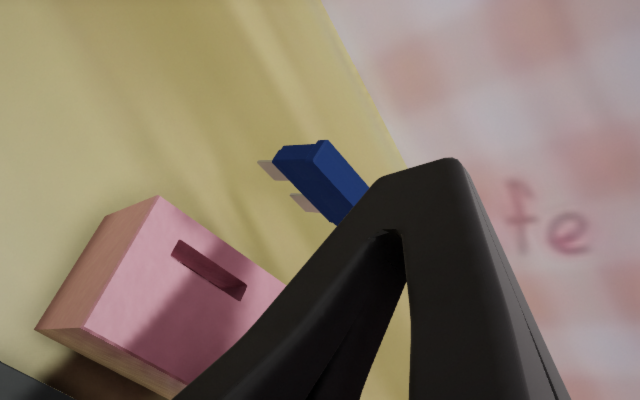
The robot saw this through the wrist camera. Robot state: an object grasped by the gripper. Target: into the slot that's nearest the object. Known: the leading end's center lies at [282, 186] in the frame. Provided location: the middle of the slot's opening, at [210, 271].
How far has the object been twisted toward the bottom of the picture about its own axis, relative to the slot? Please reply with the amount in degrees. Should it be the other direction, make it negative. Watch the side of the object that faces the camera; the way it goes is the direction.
-2

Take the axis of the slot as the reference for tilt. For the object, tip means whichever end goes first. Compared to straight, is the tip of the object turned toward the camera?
No

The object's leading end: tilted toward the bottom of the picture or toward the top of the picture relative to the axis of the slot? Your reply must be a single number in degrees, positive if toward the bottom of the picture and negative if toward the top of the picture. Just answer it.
-12

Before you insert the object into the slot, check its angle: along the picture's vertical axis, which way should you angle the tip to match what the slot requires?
Down
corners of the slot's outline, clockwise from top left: [179, 238], [247, 285], [240, 302], [169, 256]
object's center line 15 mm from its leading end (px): [341, 188]
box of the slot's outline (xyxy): [169, 238, 247, 302]
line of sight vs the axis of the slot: 31°
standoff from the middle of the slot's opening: 0.0273 m
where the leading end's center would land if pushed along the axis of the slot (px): [203, 211]
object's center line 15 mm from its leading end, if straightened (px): [340, 168]
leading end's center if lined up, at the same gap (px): [292, 257]
